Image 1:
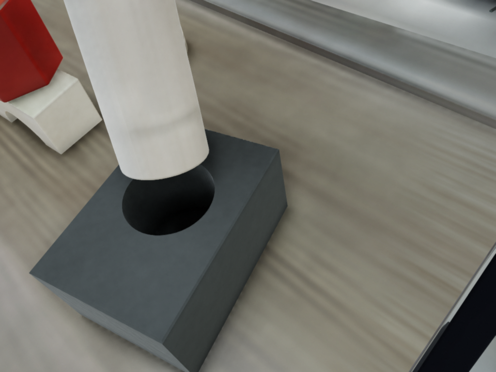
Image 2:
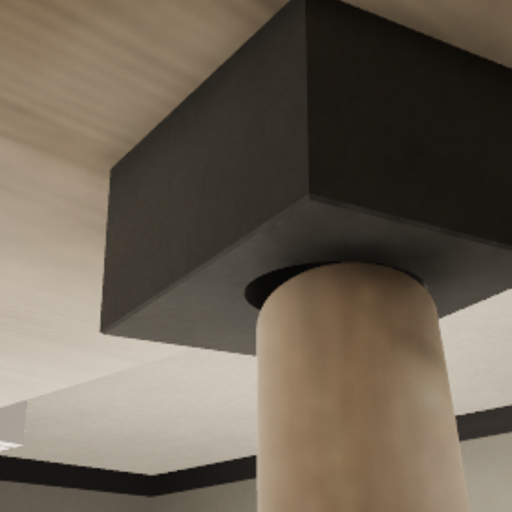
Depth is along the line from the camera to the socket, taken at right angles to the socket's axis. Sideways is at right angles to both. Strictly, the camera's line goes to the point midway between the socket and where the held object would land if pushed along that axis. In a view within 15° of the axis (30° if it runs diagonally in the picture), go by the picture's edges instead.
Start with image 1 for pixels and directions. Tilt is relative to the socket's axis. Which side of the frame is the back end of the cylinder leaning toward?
Right

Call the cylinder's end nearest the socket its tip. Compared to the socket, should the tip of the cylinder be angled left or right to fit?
Right.

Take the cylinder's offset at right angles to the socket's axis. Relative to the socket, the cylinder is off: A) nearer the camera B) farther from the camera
B

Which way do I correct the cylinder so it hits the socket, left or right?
left

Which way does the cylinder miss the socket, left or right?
right

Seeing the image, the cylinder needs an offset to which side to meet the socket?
The left

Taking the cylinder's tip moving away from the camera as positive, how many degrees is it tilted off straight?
-21.2°
